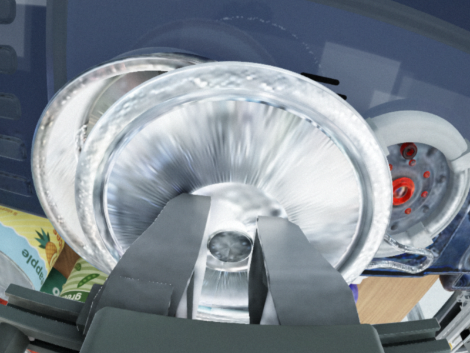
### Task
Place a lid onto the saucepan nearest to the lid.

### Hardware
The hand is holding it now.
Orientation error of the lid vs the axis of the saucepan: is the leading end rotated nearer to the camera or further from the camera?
Further

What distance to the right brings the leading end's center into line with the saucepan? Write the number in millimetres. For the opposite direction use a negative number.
-23.1

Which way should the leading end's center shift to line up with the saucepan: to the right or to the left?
Left
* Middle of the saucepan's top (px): (161, 206)
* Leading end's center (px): (231, 224)
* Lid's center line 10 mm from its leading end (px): (230, 246)
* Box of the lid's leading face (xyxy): [98, 88, 368, 307]
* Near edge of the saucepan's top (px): (184, 57)
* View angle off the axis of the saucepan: 41°
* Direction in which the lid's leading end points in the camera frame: [0.05, -0.44, 0.90]
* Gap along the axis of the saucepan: 5.7 mm
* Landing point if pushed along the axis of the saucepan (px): (232, 212)
